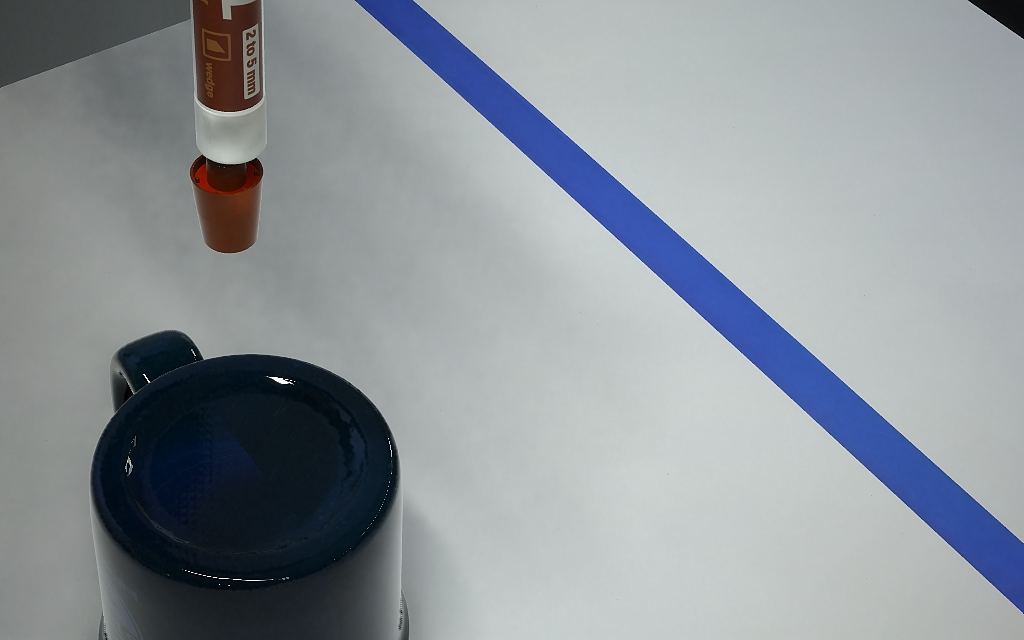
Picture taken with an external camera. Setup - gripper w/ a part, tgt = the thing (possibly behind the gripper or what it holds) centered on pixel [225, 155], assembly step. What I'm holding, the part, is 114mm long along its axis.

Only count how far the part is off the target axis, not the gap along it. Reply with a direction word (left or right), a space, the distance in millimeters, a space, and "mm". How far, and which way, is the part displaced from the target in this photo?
right 1.7 mm

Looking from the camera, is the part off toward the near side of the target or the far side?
Near side
